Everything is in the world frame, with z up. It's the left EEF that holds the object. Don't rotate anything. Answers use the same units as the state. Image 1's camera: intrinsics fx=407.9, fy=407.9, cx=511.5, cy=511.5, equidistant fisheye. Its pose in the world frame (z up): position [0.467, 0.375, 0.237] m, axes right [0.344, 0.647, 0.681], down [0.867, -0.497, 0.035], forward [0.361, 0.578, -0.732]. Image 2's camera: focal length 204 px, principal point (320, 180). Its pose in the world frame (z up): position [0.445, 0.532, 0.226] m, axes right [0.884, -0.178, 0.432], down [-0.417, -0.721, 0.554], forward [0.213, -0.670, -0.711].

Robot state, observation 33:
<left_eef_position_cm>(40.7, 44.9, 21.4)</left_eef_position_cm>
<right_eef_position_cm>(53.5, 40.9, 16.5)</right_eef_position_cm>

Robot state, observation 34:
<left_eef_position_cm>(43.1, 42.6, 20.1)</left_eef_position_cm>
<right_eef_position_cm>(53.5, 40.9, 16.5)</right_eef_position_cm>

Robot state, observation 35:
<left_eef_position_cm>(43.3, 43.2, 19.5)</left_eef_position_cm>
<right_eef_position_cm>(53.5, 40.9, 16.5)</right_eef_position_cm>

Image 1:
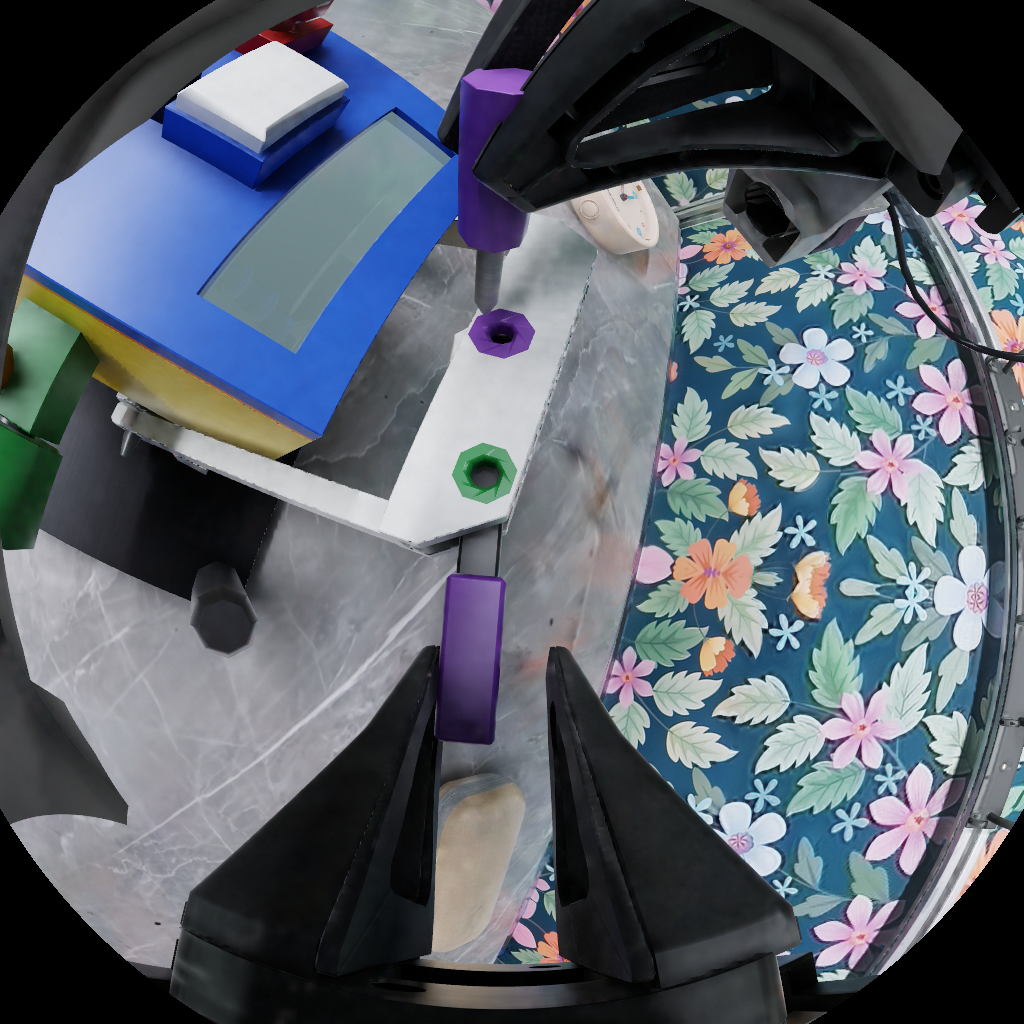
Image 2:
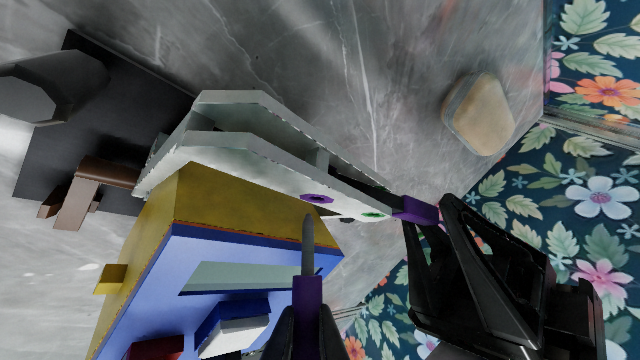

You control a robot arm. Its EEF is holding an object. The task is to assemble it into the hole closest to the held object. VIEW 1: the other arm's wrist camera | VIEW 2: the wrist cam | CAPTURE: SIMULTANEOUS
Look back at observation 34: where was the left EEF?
(43.1, 42.6, 20.1)
